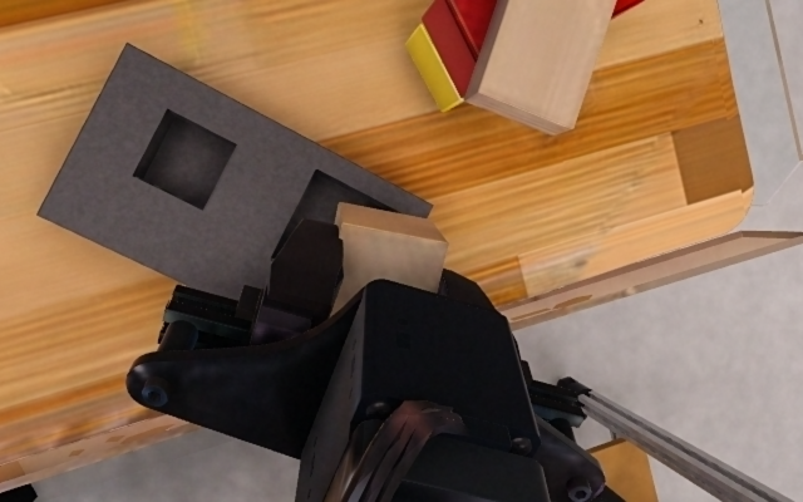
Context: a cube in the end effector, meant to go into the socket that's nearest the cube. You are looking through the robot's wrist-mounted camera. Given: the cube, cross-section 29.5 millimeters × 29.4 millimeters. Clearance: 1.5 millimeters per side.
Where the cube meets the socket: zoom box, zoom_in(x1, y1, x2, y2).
zoom_in(190, 100, 570, 480)
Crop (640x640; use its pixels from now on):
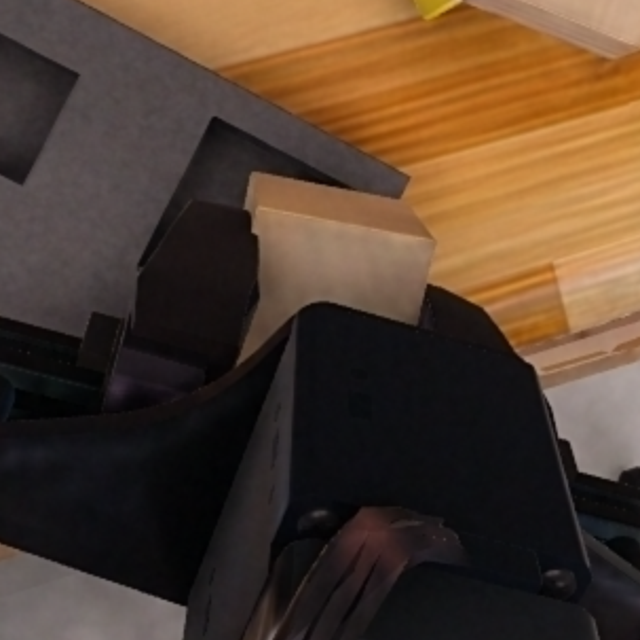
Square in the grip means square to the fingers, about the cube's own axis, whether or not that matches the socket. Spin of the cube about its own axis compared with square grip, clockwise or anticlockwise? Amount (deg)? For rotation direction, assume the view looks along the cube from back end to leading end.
6° anticlockwise
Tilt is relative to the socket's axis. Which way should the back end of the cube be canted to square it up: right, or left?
It should be canted right.
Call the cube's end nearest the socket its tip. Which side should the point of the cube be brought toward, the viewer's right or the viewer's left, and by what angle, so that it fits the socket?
The viewer's left, 4°
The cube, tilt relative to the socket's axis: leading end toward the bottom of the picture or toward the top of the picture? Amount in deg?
12° up
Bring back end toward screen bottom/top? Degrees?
Toward screen top, 12°
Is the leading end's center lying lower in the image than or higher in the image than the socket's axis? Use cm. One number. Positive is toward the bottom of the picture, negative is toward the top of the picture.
+0.6
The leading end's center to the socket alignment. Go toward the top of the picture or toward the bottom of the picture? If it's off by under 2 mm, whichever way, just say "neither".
Up
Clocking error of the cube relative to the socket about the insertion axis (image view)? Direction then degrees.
CCW 16 deg
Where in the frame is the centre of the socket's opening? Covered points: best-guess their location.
(251, 231)
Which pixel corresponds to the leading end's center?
(313, 262)
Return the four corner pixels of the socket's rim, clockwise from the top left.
(213, 114), (364, 193), (288, 345), (134, 270)
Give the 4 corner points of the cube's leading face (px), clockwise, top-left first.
(251, 170), (408, 200), (373, 350), (220, 324)
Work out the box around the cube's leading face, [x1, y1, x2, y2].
[220, 170, 408, 350]
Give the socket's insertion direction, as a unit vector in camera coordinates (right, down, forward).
[-0.18, -0.05, 0.98]
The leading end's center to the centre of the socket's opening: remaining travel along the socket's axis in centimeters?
Can't tell exactly from nearly end-on: about 0.3 to 2.6 cm. A side view would help.
